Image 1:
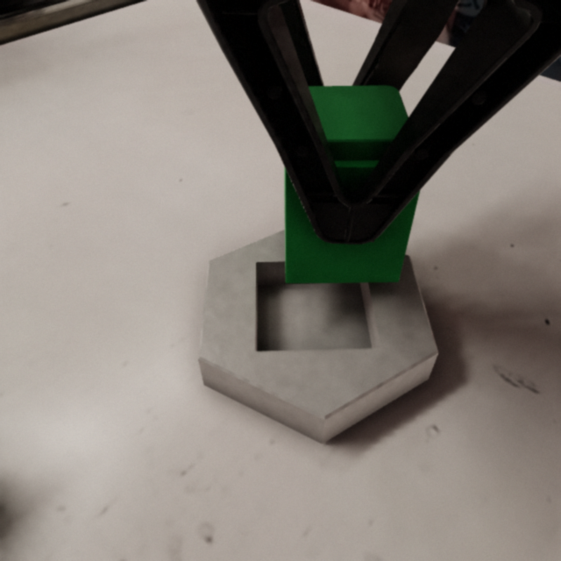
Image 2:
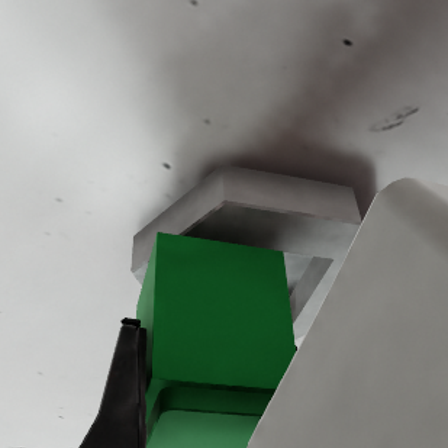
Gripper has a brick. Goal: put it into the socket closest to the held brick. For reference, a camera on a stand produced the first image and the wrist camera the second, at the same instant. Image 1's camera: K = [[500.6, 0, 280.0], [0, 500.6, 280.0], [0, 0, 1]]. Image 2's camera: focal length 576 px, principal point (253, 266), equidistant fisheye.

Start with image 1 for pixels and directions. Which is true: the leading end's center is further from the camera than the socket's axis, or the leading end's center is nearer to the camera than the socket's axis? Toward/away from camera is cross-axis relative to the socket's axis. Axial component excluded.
further

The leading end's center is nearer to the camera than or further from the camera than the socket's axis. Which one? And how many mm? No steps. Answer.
18.4 mm further

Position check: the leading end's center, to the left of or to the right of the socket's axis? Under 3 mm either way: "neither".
right

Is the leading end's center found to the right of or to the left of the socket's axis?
right

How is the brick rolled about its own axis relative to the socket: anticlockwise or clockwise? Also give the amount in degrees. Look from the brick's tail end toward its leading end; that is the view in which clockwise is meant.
1° clockwise

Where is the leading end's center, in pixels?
(337, 244)

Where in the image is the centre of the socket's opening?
(313, 301)

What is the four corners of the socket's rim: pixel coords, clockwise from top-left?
(256, 262), (363, 259), (381, 348), (255, 351)

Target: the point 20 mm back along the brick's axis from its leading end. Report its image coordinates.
(342, 190)

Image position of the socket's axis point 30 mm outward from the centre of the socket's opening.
(319, 221)

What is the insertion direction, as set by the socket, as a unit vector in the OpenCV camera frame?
[0.01, 0.68, 0.73]

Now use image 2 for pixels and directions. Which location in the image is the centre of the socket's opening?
(258, 287)

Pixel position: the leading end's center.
(205, 280)

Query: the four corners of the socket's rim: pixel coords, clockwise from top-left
(215, 243), (334, 259), (293, 324), (189, 313)

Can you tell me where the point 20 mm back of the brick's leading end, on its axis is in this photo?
(207, 346)

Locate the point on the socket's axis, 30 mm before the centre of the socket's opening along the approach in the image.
(268, 382)

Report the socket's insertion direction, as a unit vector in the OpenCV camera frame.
[-0.08, -0.79, 0.61]

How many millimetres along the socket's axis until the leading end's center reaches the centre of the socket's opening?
5.7 mm

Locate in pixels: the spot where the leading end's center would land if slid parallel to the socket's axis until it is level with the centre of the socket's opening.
(205, 262)

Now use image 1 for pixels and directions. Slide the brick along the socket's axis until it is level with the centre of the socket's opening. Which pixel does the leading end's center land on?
(336, 258)

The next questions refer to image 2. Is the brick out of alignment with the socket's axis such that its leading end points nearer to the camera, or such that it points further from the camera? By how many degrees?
0°
